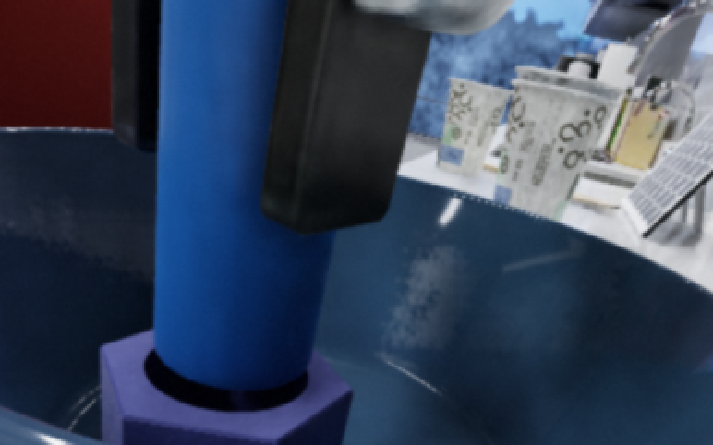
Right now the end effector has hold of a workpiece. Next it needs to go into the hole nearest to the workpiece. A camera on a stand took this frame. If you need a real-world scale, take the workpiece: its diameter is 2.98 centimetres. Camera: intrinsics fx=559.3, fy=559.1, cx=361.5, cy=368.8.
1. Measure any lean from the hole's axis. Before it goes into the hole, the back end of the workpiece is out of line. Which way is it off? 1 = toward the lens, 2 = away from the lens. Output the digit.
1

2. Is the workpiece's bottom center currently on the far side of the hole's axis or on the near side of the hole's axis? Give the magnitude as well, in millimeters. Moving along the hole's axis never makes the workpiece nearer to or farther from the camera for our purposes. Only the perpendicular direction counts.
4 mm to the far side

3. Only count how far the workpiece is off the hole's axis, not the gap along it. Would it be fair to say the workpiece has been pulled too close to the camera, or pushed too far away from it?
pushed
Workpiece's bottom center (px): (235, 346)
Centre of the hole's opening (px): (229, 367)
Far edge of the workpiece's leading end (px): (238, 310)
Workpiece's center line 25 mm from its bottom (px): (249, 222)
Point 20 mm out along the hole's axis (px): (239, 268)
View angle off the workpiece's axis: 58°
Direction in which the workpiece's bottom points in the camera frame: [-0.21, 0.82, 0.53]
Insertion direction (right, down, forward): [-0.20, 0.87, 0.46]
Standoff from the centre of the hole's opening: 3 mm
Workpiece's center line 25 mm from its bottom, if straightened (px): (248, 218)
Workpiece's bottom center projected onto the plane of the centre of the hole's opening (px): (234, 358)
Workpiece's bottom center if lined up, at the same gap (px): (230, 355)
